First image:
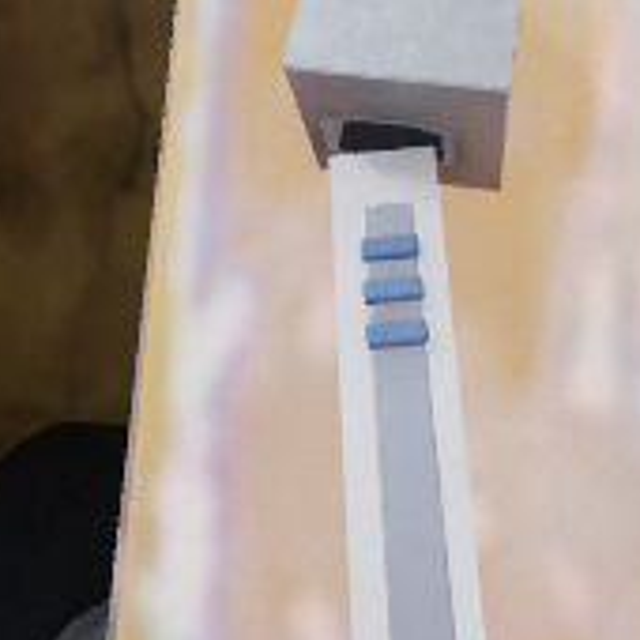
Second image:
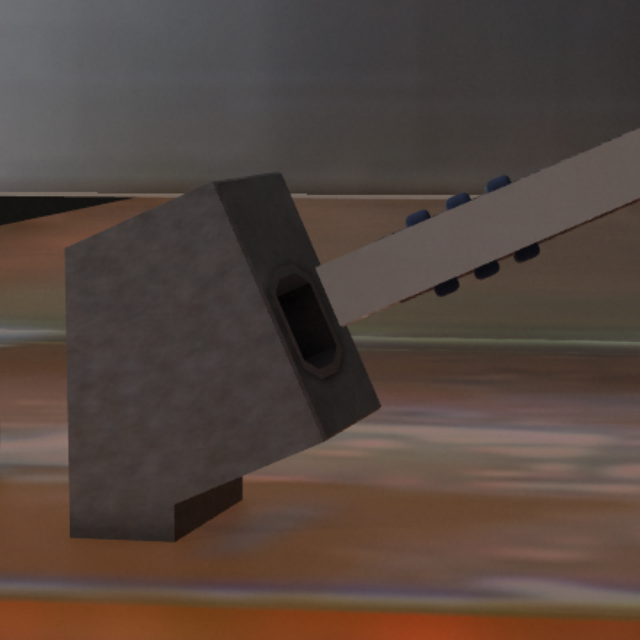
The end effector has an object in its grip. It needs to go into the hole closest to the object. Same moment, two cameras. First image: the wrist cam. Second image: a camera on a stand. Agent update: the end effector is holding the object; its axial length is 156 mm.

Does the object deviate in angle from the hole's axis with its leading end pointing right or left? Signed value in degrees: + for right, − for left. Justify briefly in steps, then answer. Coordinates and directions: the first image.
Leading end at (383, 162)
50 mm back along its center line: (409, 463)
If it were straight, that would be at (331, 460)
The difference has a component of 76.5 px right
At about 6.49 px/mm, that's 76.5 / 6.49 = 11.8 mm
Its rear end leans asin(11.8 / 50) = 14° that way, so its leading end points left
Answer: -14

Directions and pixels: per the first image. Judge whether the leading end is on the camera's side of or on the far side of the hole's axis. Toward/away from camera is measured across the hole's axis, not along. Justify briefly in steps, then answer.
The first image: leading end at (383, 162), hole at (387, 142)
The second image: leading end at (329, 297), hole at (307, 320)
Let g be the gap along the axis, d the offset away from the first image's camera, and s the offset to the right in the first image
s ≈ -0.2 mm
In the first image it looks 3.8 mm out along the axis: 0.92 g + 0.4 d = 3.8
In the second image it looks -1.9 mm across the axis (down is positive): 0.99 d + 0.16 s = -1.9
Solving: g = 5.0 mm, d = -1.9 mm
Answer: camera's side

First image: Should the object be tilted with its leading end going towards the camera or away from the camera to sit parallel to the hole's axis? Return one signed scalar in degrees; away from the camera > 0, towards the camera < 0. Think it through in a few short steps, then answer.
If it were straight, the object would be seen about 68° from end-on
It's seen about 66° from end-on
Its rear end leans 68 - 66 = 2° towards the camera, so its leading end points away from the camera
Answer: -2
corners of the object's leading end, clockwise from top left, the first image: (329, 156), (434, 145), (435, 168), (335, 178)
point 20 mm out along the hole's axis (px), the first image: (370, 244)
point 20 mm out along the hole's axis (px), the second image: (417, 272)
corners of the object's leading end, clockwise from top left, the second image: (315, 267), (319, 270), (343, 326), (340, 326)
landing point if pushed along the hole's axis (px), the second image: (302, 309)
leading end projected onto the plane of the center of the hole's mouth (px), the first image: (387, 138)

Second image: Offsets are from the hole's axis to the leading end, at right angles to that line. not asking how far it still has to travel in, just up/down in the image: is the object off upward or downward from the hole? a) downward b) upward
b

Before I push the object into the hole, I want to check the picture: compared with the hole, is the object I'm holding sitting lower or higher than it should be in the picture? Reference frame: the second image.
higher
